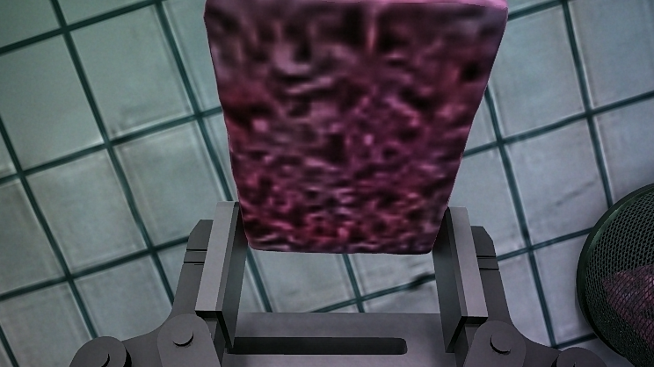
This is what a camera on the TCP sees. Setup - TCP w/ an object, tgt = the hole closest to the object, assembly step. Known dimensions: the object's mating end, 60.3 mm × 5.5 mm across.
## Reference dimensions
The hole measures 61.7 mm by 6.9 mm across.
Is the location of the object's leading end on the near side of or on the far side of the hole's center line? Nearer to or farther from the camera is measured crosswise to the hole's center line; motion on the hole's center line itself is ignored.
Far side

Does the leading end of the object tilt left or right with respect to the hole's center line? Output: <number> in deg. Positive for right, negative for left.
0

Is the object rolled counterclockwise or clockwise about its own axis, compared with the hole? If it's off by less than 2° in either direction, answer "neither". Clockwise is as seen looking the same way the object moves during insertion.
neither

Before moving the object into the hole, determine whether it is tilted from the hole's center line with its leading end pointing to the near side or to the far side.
Far side

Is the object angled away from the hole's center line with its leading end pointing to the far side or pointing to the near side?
Far side

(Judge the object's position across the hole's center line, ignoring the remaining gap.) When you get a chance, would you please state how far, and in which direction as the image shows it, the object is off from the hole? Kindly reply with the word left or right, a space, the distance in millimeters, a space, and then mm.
right 7.6 mm

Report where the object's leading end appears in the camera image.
(341, 249)

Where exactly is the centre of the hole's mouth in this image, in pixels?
(316, 345)

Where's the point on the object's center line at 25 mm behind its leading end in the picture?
(343, 201)

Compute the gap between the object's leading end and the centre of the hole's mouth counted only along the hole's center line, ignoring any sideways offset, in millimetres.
29.5

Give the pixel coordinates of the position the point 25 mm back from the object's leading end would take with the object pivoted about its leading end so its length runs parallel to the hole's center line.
(343, 189)

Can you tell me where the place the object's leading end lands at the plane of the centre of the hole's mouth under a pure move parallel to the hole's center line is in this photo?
(338, 306)

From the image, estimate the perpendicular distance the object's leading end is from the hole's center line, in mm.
18.4
